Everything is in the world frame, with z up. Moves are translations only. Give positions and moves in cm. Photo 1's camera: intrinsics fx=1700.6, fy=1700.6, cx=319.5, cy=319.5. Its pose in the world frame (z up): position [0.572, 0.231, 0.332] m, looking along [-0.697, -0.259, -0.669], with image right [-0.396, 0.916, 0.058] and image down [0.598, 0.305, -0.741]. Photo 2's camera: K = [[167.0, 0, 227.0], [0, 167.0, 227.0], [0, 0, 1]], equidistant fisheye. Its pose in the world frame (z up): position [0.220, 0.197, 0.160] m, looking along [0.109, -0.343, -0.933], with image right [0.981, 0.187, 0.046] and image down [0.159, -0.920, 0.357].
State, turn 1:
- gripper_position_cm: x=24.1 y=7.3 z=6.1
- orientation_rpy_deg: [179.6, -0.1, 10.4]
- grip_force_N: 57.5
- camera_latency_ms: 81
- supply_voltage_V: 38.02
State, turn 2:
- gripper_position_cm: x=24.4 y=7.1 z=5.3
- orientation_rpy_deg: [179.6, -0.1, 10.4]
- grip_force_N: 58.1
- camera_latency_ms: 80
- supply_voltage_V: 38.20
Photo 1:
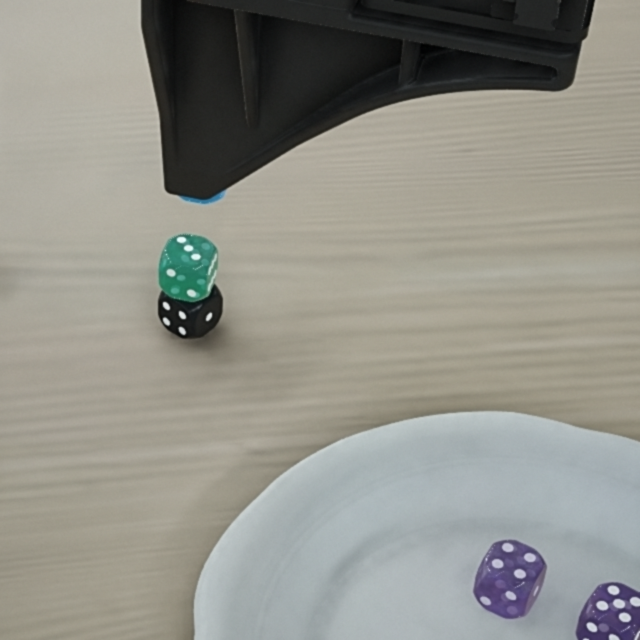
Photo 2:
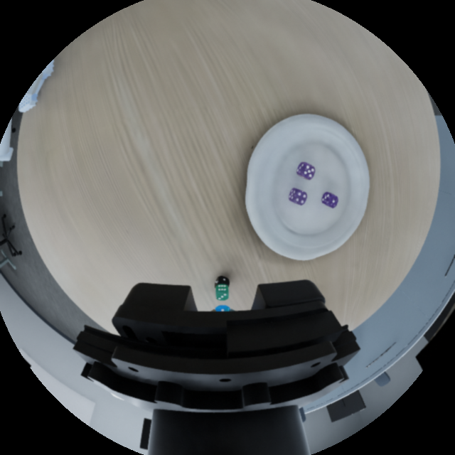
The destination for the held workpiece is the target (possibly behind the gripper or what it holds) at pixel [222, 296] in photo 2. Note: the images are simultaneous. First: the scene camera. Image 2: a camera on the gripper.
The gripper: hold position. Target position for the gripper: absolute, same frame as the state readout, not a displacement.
x=24.4 y=7.1 z=5.3
